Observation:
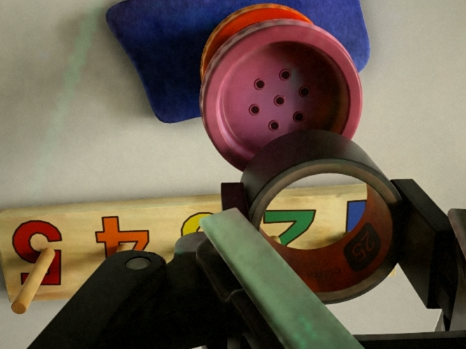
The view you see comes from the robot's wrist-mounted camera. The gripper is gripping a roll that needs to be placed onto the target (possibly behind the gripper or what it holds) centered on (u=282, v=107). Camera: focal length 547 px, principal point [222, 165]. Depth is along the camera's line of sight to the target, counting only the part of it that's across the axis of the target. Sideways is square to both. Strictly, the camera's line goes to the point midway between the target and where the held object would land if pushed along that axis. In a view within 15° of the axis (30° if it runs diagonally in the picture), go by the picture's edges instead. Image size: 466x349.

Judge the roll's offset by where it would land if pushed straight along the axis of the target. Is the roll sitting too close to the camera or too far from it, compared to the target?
Too far
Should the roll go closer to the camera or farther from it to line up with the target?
Closer
